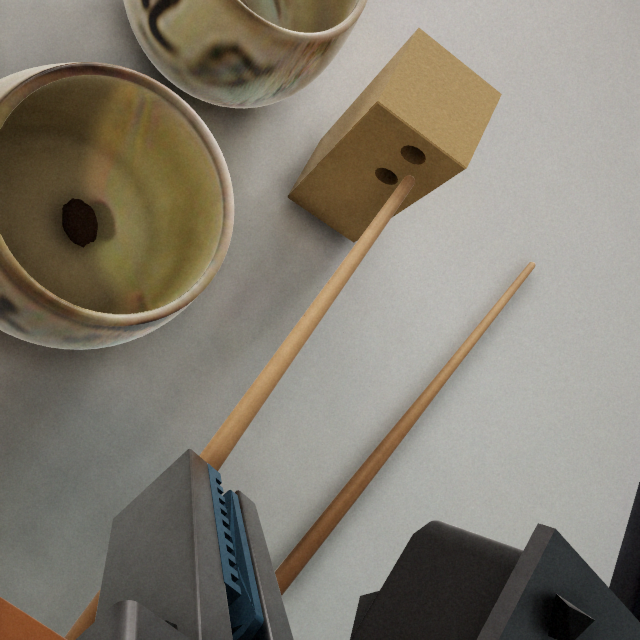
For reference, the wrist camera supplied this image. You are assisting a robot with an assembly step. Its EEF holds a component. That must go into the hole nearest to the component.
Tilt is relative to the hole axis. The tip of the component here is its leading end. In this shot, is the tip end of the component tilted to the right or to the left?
It's tilted to the right.

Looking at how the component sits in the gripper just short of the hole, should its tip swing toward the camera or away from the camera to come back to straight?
Its tip should swing 7° toward the camera.

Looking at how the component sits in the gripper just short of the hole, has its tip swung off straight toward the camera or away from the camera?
Its tip has swung 7° away from the camera.

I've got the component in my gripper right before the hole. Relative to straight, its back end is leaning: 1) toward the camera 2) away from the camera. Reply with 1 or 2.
1

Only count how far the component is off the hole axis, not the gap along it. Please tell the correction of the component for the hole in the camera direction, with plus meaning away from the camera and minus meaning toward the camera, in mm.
-5 mm

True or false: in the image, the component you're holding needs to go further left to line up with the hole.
True
